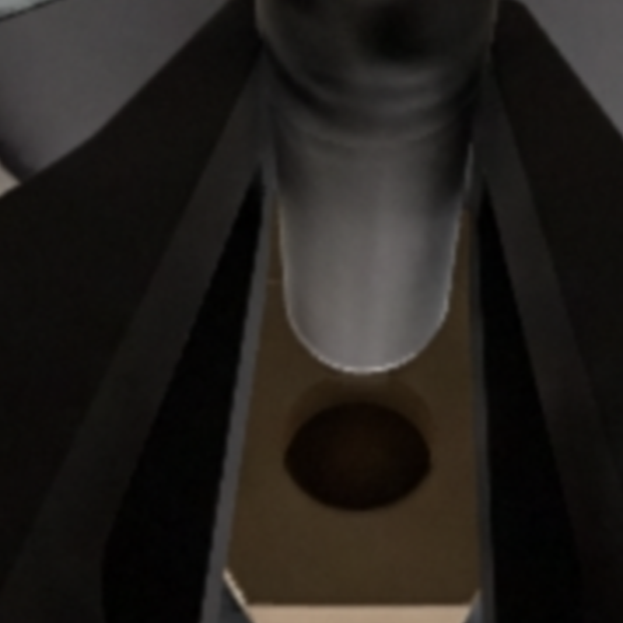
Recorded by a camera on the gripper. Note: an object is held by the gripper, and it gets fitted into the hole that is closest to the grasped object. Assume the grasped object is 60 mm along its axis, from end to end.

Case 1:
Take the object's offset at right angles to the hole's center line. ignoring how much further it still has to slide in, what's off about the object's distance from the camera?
it's too far
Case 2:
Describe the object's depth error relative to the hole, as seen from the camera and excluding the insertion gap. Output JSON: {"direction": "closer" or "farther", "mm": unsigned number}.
{"direction": "farther", "mm": 4.7}
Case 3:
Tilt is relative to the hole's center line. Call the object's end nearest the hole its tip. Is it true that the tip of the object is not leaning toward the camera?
No
